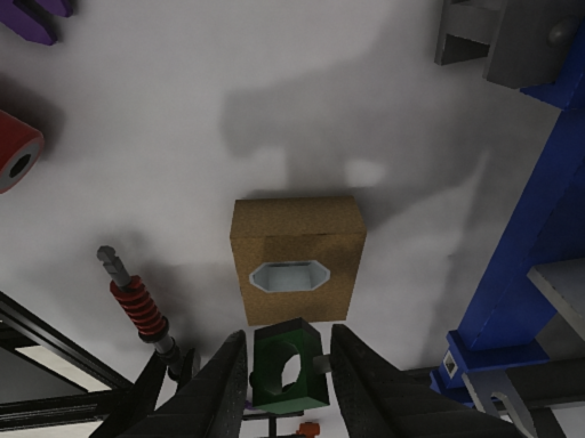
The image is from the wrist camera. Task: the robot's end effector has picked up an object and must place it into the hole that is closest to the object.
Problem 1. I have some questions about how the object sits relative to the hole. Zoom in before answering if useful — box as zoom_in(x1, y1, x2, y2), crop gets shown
zoom_in(190, 210, 410, 430)
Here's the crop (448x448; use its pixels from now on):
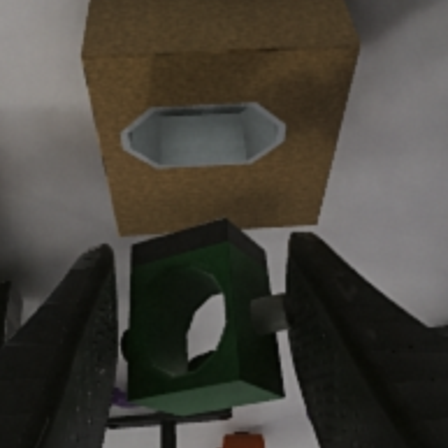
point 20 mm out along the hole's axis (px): x=208, y=209
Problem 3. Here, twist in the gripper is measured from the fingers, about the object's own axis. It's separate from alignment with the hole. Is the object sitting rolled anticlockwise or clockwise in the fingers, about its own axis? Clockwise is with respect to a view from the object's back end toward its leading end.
anticlockwise
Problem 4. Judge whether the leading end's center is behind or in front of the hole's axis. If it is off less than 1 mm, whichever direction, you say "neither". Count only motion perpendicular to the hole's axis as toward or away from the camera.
neither
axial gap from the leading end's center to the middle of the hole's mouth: 28 mm
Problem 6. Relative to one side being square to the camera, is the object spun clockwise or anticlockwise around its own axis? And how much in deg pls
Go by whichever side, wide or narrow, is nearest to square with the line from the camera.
27 degrees anticlockwise
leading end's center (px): x=200, y=246
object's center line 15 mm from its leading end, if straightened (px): x=203, y=321
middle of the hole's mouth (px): x=203, y=137
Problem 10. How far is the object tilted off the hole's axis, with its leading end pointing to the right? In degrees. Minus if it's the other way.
0
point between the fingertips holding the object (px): x=201, y=279
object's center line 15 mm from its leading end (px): x=204, y=323
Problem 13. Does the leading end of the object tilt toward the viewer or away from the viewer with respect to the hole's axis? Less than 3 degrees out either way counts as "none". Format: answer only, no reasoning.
toward
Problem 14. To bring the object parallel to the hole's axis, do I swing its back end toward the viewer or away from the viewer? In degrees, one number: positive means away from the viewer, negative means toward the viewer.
-5
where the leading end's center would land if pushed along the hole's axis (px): x=194, y=138
